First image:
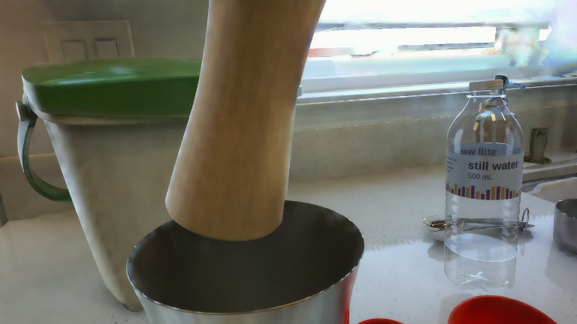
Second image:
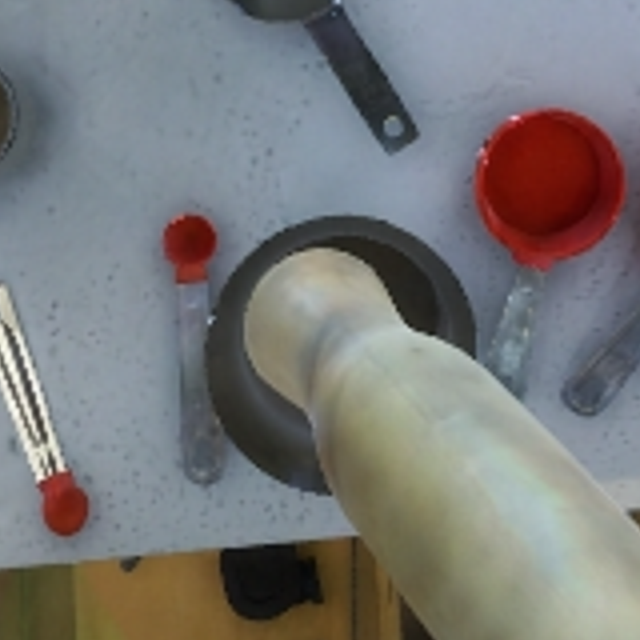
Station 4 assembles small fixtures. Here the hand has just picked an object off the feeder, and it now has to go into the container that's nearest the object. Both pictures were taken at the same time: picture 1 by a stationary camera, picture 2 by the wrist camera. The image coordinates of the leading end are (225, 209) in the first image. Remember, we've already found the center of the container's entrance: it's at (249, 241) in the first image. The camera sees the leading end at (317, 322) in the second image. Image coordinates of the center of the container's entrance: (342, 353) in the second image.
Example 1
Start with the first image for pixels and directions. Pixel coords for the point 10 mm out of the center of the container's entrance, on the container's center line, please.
(246, 215)

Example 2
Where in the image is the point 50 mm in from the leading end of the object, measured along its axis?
(251, 75)

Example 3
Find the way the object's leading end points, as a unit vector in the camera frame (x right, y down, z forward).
[-0.23, 0.91, 0.35]

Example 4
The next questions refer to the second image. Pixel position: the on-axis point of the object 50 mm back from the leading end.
(359, 372)

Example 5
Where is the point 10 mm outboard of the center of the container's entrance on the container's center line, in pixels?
(342, 357)

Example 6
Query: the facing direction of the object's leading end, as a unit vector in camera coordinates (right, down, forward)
[-0.29, -0.02, 0.96]

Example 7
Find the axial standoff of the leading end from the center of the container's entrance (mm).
9.3 mm

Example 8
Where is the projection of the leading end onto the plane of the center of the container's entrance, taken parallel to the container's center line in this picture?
(318, 319)

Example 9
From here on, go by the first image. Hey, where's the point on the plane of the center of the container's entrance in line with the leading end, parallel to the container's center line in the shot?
(227, 232)

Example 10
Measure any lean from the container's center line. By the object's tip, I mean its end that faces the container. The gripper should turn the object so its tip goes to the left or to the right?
So the tip goes to the right.

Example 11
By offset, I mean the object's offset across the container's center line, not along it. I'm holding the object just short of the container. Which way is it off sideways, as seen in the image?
Left.

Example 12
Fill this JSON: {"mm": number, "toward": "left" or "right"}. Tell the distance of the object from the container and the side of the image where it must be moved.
{"mm": 7.4, "toward": "right"}

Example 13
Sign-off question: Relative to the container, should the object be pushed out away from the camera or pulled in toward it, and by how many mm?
In toward the camera, 9.4 mm

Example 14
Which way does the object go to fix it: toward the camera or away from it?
Toward the camera, 9.4 mm.

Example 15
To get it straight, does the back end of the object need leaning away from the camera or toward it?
Away from the camera

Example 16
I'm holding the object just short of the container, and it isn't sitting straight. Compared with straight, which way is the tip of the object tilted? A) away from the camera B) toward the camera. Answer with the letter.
A
